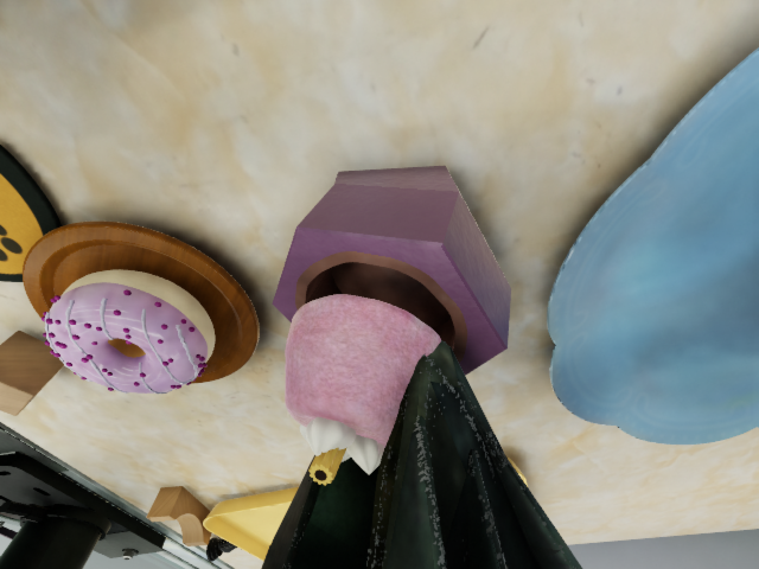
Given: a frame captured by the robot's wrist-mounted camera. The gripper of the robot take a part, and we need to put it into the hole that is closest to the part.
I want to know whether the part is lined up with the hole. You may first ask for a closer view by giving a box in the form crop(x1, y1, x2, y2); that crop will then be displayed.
crop(170, 189, 550, 569)
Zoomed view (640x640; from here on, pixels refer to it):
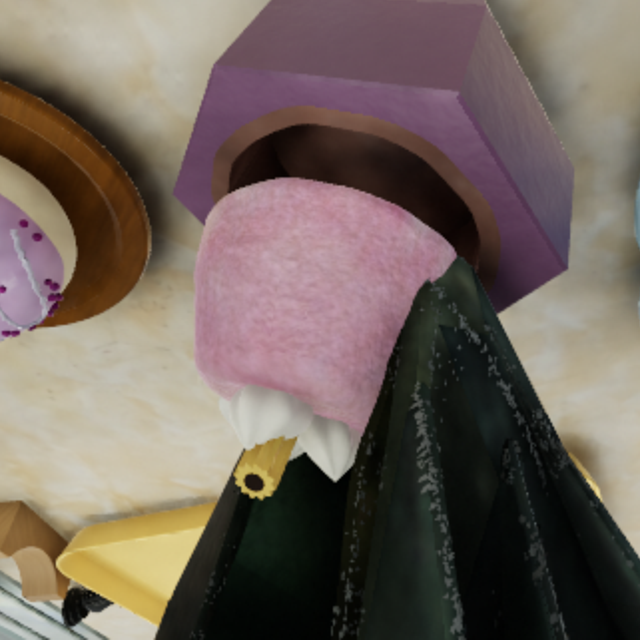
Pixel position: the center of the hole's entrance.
x=348, y=229
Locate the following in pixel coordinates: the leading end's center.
x=337, y=250
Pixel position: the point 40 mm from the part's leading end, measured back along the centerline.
x=279, y=452
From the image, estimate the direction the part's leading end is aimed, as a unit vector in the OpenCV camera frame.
[0.23, -0.78, 0.57]
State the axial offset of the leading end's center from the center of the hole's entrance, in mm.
9 mm
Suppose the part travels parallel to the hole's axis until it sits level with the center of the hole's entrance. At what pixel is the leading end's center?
x=350, y=220
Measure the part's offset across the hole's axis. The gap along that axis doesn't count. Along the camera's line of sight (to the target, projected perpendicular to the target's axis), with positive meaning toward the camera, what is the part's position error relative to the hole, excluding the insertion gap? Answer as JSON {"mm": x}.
{"mm": 3}
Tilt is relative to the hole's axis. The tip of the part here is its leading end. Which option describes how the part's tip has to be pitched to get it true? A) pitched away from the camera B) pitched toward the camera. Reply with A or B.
A
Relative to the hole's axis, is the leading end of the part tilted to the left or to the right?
Left
